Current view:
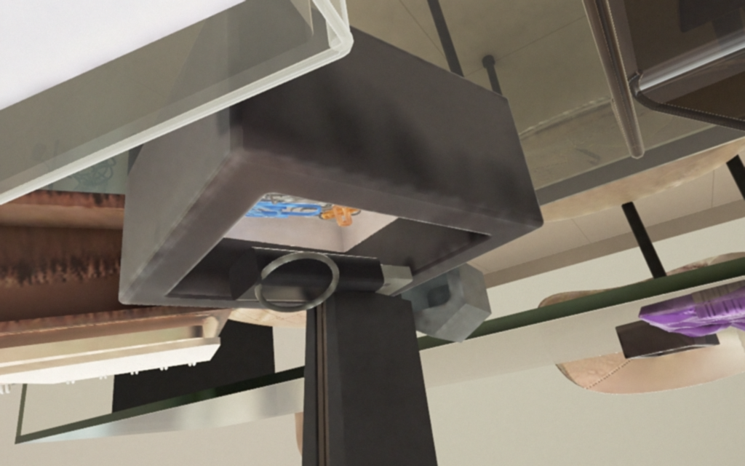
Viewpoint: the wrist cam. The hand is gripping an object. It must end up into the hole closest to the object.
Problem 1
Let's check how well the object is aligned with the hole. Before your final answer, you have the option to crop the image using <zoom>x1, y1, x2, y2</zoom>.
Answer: <zoom>200, 100, 480, 380</zoom>
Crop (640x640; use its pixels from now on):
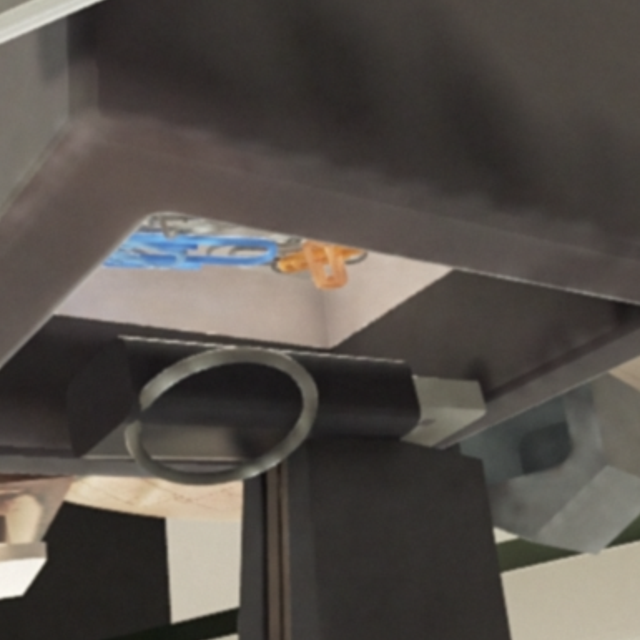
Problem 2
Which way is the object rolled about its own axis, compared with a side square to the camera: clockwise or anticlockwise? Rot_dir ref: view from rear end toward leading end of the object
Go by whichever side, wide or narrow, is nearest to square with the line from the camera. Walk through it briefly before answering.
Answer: Across its leading end, its midline runs from (446, 398) to (455, 432)
Square to the camera, that would run from (451, 397) to (450, 433)
So it's rolled about 25° anticlockwise
=> anticlockwise
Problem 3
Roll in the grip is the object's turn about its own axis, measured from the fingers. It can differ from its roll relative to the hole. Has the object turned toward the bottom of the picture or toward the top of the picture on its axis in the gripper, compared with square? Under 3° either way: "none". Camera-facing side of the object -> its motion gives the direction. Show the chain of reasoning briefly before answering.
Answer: Across its leading end, its midline runs from (446, 398) to (455, 432)
Square in the fingers, that would run from (447, 398) to (455, 432)
So it's rolled about 2° toward the top of the picture
=> none
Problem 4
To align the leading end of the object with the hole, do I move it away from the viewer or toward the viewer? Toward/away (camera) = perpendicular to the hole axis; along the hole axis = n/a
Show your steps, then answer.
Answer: Leading end at (451, 415), hole at (512, 435)
Gap along the axis ≈ 22.4 mm
Pushed straight in, it lands at (527, 443)
Its miss has a component of 17.1 px toward the viewer
Scale that way ≈ 6.38 px/mm
Offset = 17.1 / 6.38 = 2.7 mm
=> away
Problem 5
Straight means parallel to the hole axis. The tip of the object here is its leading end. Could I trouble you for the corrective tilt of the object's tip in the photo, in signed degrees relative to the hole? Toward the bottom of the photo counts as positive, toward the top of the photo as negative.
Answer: +13°
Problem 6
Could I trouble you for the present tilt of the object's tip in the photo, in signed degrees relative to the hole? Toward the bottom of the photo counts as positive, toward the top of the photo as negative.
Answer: -13°
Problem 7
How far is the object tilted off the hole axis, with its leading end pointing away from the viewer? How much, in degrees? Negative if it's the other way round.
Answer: -15
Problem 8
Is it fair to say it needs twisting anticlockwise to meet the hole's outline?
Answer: No
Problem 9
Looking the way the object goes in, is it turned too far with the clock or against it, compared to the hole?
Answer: Against it
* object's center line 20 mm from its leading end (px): (321, 409)
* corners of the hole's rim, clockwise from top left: (454, 411), (558, 380), (575, 462), (466, 490)
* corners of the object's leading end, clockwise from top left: (416, 417), (478, 379), (487, 413), (425, 450)
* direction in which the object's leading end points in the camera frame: [0.76, 0.10, 0.64]
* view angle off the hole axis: 27°
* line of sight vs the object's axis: 47°
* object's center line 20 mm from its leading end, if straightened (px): (363, 382)
